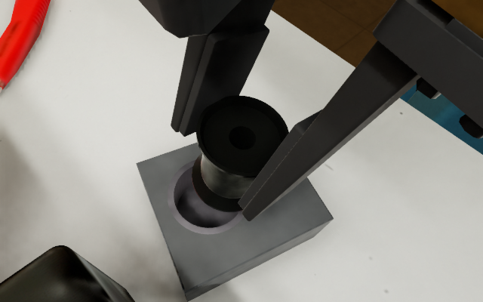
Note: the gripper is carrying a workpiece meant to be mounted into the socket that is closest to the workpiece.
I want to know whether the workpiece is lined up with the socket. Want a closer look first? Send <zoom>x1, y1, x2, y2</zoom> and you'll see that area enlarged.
<zoom>130, 70, 310, 250</zoom>
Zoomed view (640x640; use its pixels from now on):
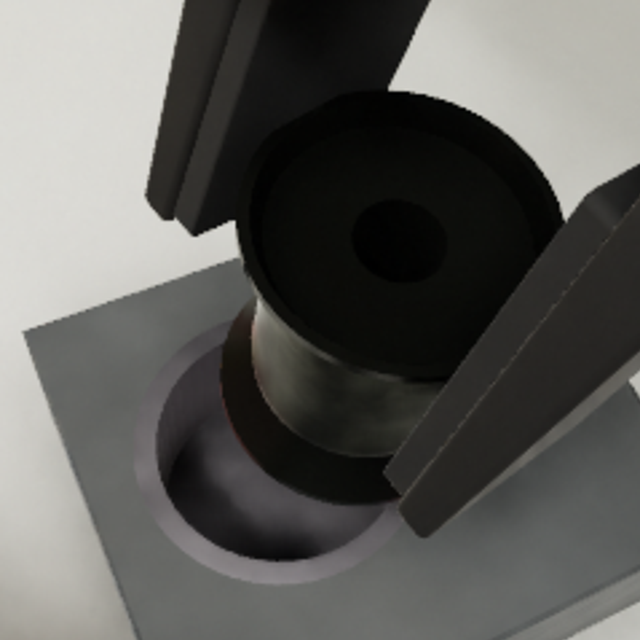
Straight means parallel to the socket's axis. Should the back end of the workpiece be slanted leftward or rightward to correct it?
It should be slanted leftward.
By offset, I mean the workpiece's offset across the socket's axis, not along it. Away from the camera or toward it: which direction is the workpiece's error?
Away from the camera.
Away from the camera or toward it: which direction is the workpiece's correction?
Toward the camera.
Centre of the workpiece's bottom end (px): (352, 379)
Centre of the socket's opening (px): (282, 439)
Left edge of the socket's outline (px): (157, 424)
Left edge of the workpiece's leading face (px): (221, 359)
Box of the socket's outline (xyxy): [156, 329, 406, 561]
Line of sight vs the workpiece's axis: 26°
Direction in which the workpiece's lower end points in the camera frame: [-0.18, 0.49, 0.85]
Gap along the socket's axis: 14.1 mm
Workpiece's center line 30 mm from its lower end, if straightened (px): (378, 237)
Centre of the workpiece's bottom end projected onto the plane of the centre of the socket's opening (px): (343, 428)
